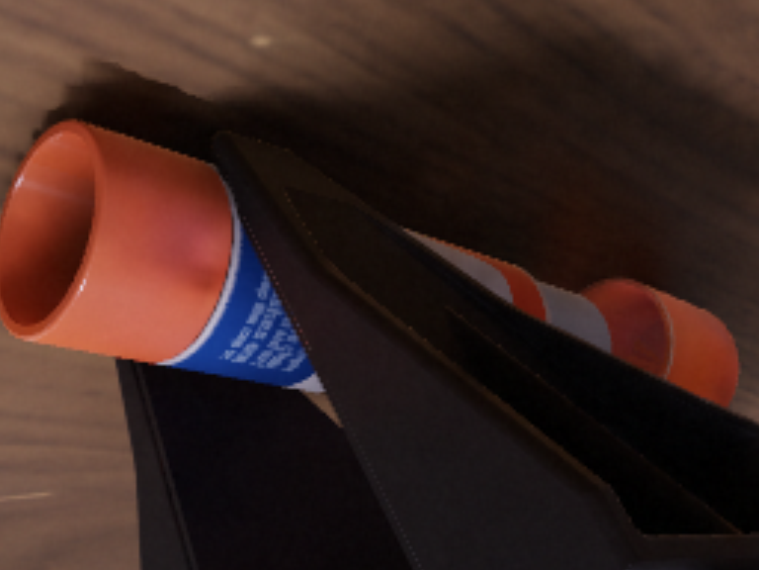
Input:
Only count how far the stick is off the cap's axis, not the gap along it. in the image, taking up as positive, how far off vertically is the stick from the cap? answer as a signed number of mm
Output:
-4.1 mm

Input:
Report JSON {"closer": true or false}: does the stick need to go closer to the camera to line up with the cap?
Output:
{"closer": true}

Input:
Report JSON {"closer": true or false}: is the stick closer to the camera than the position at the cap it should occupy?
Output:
{"closer": false}

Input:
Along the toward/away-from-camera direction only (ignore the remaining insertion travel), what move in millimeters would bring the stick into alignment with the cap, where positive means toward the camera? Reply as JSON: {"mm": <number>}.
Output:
{"mm": 2.5}
